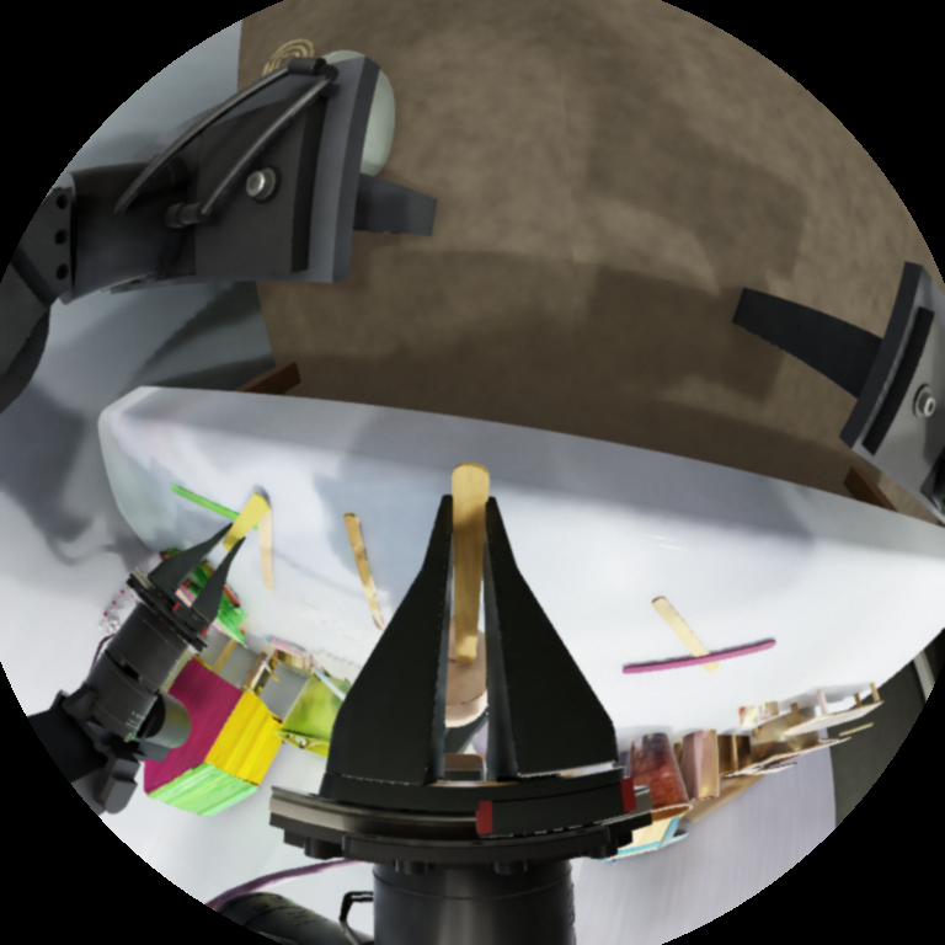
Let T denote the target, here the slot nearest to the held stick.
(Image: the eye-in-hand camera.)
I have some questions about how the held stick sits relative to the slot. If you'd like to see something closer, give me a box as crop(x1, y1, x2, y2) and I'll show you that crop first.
crop(410, 580, 540, 710)
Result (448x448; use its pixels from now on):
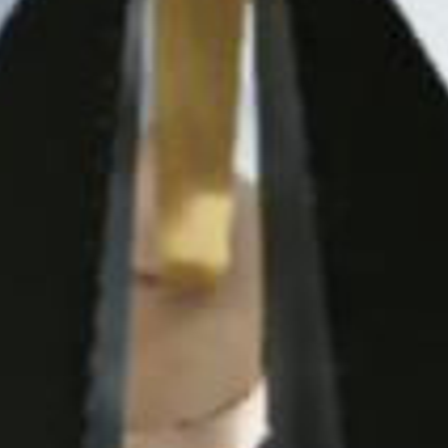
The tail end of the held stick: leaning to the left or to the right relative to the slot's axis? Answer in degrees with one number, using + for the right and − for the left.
-1
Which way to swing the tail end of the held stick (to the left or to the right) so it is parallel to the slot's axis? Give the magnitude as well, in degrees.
1° right
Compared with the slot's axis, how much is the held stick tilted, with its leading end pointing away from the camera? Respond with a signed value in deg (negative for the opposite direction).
0
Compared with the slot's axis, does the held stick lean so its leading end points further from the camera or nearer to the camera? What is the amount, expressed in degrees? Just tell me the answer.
0°
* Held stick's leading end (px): (191, 288)
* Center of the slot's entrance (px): (140, 277)
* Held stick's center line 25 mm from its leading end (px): (192, 227)
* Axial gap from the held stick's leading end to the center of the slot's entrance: 2.0 mm
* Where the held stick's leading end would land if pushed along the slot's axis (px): (190, 293)
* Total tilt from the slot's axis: 2°
